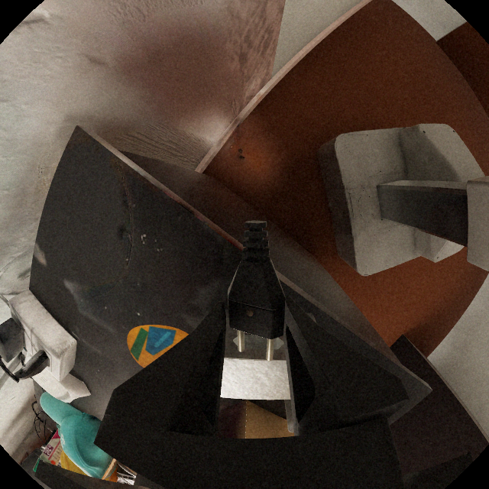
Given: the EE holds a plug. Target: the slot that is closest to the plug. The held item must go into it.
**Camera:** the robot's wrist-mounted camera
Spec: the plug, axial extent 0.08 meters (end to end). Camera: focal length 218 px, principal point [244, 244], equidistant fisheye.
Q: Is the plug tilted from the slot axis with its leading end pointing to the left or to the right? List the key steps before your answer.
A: Leading end at [254, 355]
50 mm back along its center line: [255, 281]
If it were straight, that would be at [262, 282]
The difference has a component of 6.8 px to the left
At about 1.99 px/mm, that's 6.8 / 1.99 = 3.4 mm
Its tail end leans asin(3.4 / 50) = 4° that way, so its leading end points to the right
So: Right

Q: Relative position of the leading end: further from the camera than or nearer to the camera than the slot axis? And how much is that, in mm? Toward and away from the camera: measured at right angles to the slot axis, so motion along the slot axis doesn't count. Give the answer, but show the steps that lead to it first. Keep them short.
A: Leading end at [254, 355], slot at [258, 341]
Gap along the axis ≈ 3.4 mm
Pushed straight in, it lands at [254, 359]
Its miss has a component of 18.1 px nearer to the camera
Scale that way ≈ 0.99 px/mm
Offset = 18.1 / 0.99 = 18.3 mm
So: 18.3 mm nearer

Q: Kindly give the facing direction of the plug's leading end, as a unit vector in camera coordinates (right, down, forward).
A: [0.01, 0.97, 0.22]
